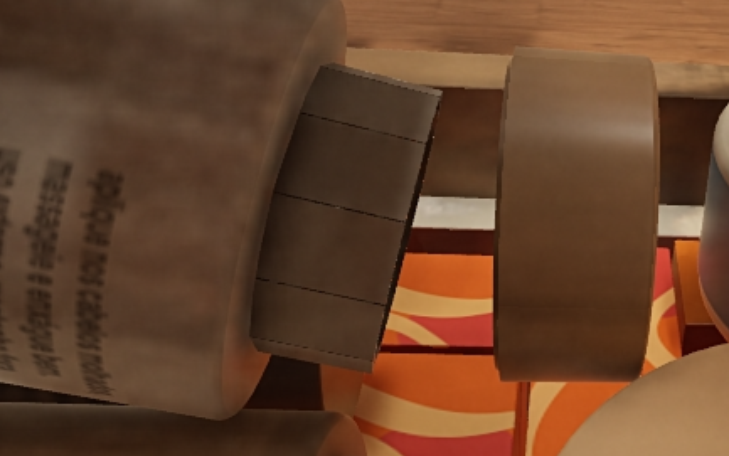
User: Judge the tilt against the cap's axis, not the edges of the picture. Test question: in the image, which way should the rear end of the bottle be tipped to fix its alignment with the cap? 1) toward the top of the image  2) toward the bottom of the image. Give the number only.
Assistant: 2

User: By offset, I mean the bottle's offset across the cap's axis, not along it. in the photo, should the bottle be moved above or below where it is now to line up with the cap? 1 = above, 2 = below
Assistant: 1

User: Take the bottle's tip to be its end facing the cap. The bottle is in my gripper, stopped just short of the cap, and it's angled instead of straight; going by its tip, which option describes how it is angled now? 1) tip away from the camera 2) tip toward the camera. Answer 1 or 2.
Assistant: 1
